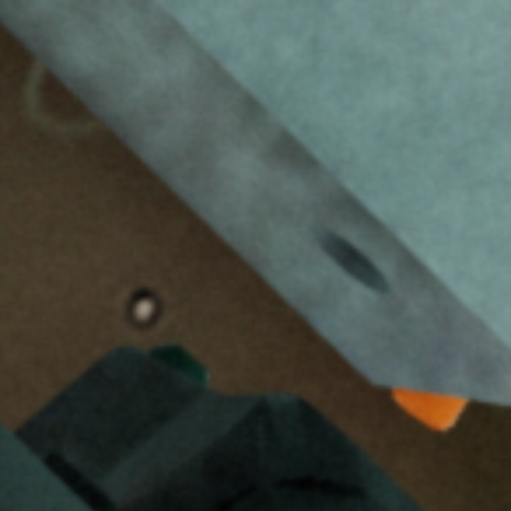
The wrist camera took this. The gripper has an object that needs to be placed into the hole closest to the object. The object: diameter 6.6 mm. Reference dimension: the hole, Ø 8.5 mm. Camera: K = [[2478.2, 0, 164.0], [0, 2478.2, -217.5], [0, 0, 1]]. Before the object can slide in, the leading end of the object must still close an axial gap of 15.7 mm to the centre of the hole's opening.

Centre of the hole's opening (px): [350, 259]
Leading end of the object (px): [192, 358]
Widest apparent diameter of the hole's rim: 103 px
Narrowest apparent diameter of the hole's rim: 24 px
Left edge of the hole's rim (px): [311, 226]
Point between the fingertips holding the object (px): [110, 438]
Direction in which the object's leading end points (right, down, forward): [0.67, -0.71, 0.23]
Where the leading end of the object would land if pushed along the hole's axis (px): [313, 211]
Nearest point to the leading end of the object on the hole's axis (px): [231, 404]

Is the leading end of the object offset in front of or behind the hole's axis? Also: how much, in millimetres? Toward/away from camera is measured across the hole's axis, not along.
In front, 4 mm

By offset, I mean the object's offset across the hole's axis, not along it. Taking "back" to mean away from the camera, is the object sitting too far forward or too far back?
too far forward

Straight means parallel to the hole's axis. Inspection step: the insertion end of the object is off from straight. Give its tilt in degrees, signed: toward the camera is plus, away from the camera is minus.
5°
